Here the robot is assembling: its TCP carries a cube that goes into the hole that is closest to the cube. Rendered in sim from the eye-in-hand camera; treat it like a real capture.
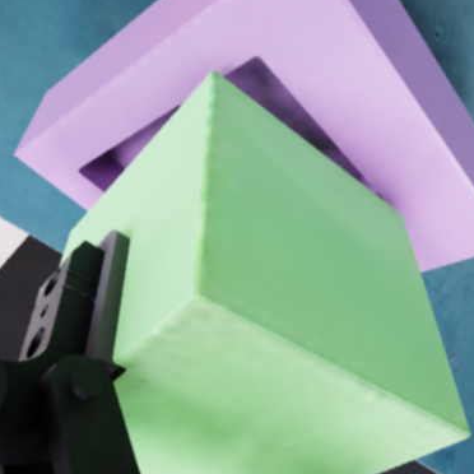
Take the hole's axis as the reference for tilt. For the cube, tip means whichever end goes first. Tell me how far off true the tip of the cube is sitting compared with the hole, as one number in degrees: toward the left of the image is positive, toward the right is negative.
6°

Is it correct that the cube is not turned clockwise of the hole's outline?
Yes

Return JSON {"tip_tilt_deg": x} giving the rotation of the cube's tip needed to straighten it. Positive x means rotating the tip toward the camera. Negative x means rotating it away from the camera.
{"tip_tilt_deg": 9}

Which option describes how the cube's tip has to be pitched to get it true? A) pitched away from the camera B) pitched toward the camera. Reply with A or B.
B

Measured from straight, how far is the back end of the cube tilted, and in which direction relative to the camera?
9°, toward the camera
